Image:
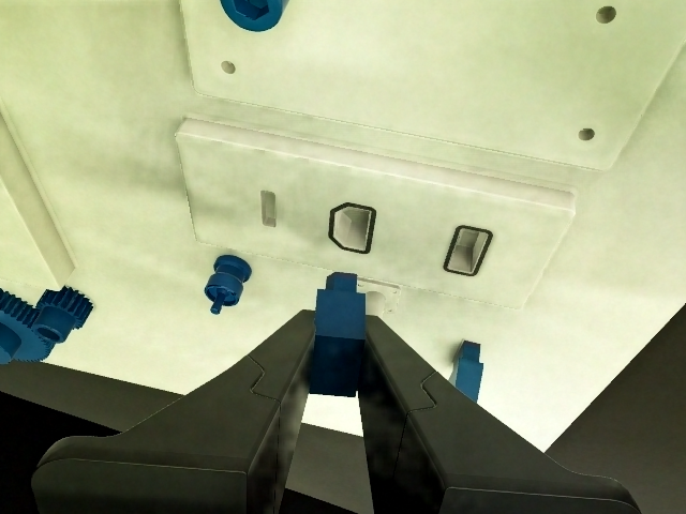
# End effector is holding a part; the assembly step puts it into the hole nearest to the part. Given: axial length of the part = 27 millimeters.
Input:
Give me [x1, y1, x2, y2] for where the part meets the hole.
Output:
[230, 90, 530, 390]
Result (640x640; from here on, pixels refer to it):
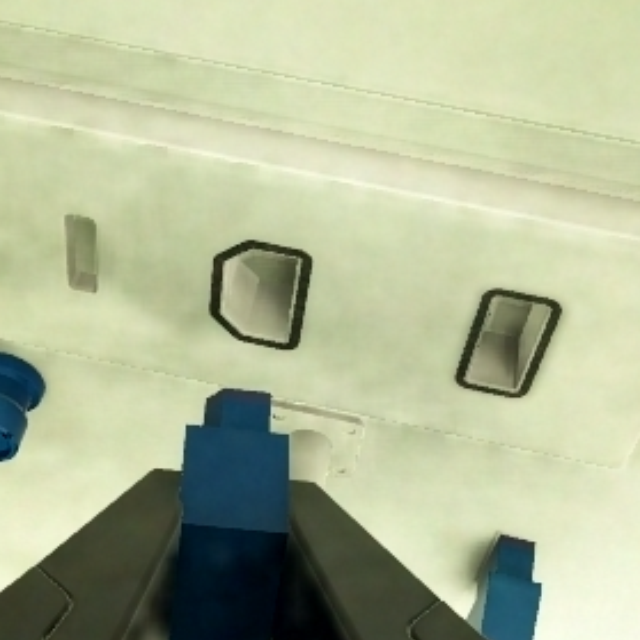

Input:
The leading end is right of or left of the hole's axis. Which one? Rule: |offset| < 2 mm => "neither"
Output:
neither
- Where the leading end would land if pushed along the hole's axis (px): [277, 269]

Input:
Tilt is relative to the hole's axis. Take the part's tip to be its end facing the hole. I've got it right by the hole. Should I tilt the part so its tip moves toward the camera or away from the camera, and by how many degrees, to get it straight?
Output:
Tip toward the camera, 15°

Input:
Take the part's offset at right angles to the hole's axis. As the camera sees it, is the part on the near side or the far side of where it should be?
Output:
the near side

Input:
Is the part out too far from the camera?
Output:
No
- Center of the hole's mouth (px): [259, 295]
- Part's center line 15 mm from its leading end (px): [228, 521]
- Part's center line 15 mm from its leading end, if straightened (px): [206, 536]

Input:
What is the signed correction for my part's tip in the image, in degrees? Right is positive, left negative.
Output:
8°

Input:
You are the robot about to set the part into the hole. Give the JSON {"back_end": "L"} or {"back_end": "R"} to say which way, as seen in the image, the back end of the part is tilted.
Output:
{"back_end": "R"}
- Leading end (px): [232, 438]
